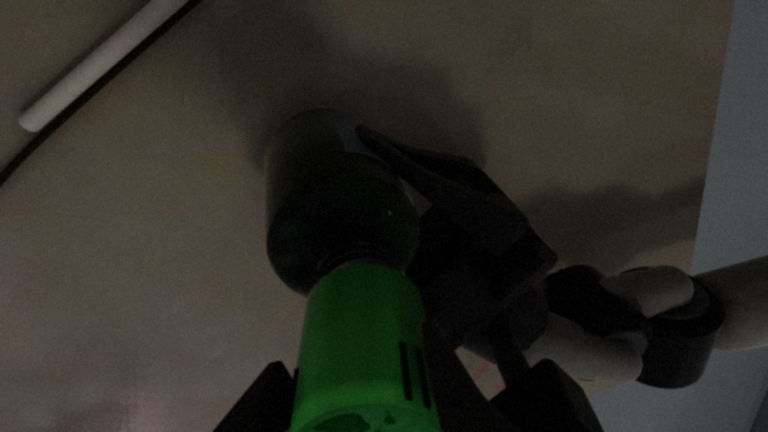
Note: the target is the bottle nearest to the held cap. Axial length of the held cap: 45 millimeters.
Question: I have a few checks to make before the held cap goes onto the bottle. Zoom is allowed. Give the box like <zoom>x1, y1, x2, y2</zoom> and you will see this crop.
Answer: <zoom>220, 172, 480, 432</zoom>
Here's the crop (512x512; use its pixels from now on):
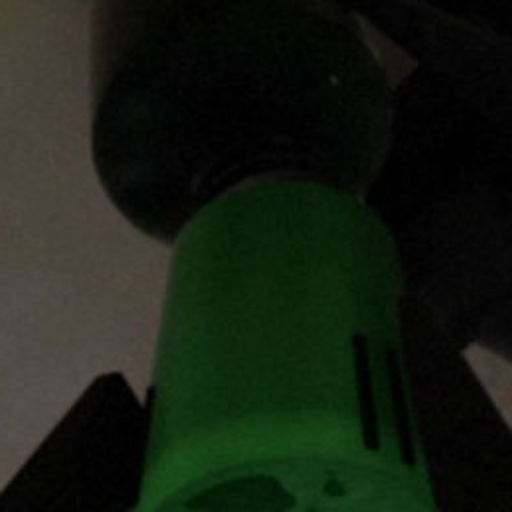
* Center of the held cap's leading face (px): (284, 272)
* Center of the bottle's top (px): (274, 231)
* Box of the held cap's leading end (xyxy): [168, 179, 398, 352]
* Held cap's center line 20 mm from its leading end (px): (286, 372)
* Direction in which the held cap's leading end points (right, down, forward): [-0.06, -0.50, 0.87]
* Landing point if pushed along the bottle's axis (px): (271, 225)
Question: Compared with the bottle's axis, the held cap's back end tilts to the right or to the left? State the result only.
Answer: Left
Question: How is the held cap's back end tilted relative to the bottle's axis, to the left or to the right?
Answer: Left
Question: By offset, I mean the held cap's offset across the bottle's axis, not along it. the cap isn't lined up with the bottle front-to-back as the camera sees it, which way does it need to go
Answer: back, away from the camera
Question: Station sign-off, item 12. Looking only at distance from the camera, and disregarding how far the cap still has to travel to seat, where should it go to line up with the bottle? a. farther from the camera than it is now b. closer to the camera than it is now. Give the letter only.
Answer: a
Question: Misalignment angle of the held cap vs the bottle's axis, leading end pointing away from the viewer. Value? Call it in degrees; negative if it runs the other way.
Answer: +6
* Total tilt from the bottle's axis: 11°
